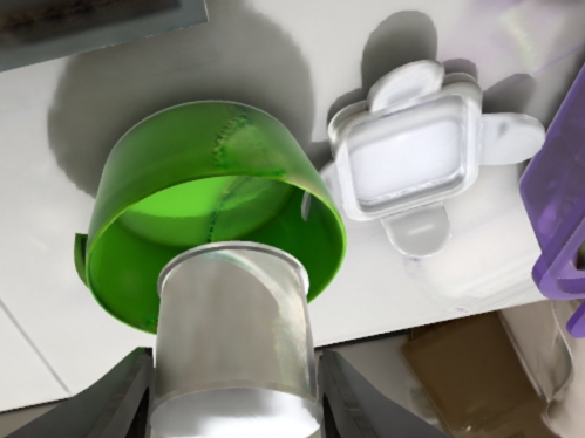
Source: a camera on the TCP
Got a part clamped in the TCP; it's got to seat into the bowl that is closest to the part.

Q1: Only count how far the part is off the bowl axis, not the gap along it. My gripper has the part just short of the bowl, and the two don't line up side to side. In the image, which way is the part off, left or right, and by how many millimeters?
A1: Right, 4 mm
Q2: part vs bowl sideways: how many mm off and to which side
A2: 4 mm, right
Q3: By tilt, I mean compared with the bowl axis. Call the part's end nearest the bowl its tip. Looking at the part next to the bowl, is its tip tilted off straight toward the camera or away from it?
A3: Its tip is tilted off toward the camera.
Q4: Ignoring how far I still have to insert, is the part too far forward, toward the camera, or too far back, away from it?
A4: It's too far forward.
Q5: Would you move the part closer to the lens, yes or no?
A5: No
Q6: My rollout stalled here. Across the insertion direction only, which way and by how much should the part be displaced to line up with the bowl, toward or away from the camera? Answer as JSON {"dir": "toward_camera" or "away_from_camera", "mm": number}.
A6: {"dir": "away_from_camera", "mm": 23}
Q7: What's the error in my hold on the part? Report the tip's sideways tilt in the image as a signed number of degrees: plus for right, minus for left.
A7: 8°
